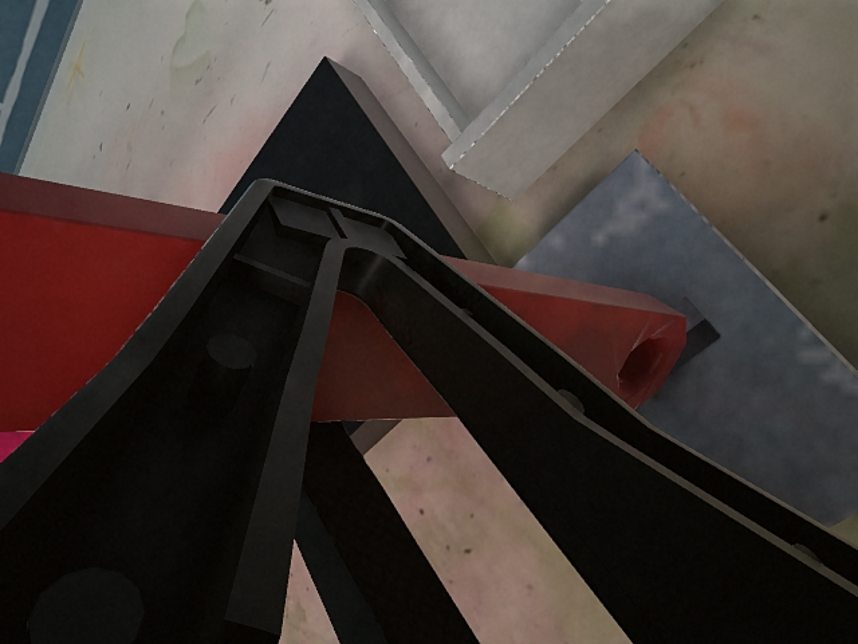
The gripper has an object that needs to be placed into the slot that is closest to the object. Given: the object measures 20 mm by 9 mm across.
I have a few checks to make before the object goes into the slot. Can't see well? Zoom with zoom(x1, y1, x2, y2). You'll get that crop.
zoom(500, 240, 750, 490)
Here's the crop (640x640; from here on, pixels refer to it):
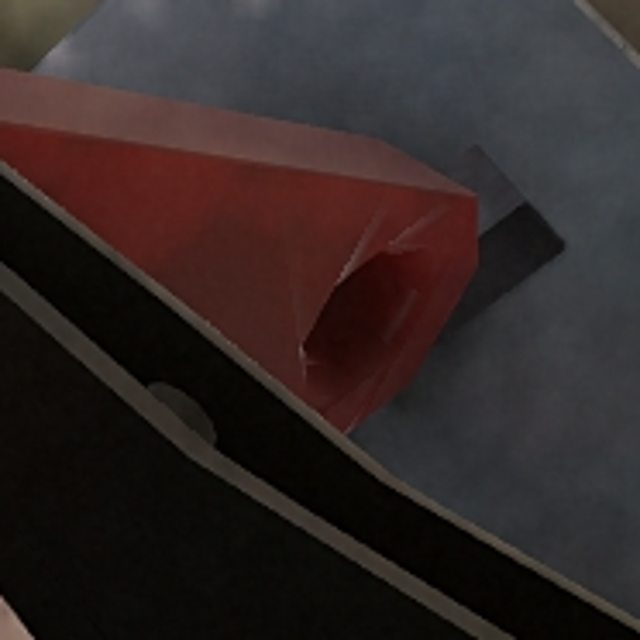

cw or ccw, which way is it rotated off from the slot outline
ccw

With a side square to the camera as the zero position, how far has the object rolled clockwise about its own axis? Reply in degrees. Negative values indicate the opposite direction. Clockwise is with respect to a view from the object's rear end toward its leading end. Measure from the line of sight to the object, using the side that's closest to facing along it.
27

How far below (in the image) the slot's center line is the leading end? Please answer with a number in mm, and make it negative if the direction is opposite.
0.7

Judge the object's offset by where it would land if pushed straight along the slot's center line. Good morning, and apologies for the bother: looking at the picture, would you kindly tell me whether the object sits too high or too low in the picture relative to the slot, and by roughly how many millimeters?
Too low, by 0.7 mm

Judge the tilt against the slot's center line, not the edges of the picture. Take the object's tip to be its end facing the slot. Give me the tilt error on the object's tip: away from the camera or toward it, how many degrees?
Toward the camera, 14°

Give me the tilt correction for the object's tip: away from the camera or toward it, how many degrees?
Away from the camera, 14°

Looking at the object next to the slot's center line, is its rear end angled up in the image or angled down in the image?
down

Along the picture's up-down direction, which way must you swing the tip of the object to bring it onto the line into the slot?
Downward
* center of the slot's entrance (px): (404, 283)
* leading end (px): (396, 292)
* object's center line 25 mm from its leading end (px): (182, 276)
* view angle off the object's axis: 31 degrees
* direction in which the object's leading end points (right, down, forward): [0.78, 0.07, 0.62]
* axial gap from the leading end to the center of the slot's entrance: 2.0 mm
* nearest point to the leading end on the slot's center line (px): (396, 282)
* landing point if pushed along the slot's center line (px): (404, 293)
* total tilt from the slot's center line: 14 degrees
